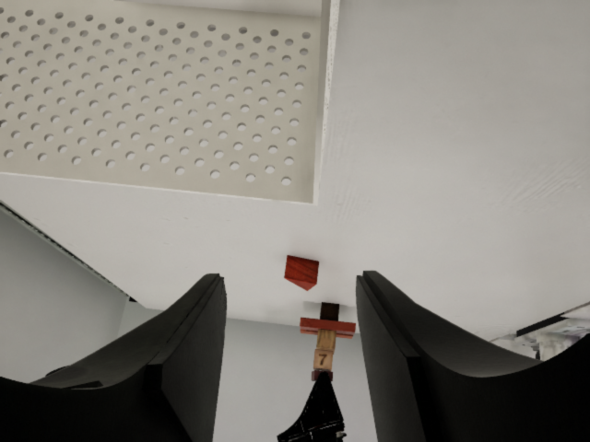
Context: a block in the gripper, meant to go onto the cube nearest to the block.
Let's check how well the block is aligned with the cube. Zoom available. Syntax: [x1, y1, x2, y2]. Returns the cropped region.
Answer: [270, 330, 370, 430]
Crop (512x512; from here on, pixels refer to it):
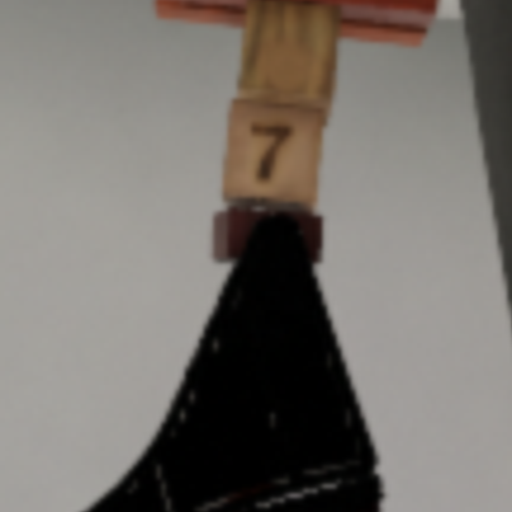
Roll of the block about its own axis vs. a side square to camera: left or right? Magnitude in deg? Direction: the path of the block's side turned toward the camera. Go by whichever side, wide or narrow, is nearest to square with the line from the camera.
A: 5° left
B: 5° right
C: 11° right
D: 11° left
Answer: C
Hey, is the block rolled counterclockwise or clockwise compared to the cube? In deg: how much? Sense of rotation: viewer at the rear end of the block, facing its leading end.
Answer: Clockwise, 11°
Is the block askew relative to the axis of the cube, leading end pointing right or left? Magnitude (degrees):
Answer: Left, 3°
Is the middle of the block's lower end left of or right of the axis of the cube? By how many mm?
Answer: 0.0 mm
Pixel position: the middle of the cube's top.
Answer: (268, 205)
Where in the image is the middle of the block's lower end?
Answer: (267, 213)
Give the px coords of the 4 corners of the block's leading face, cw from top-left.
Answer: (213, 212), (229, 206), (323, 214), (304, 220)
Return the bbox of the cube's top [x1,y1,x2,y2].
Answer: [220, 195, 317, 215]
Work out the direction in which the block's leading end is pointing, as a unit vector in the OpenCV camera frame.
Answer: [0.07, -0.93, 0.36]
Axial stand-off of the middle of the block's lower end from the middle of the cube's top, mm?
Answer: 2.4 mm
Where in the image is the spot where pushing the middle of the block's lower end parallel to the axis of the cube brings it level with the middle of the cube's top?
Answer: (268, 205)
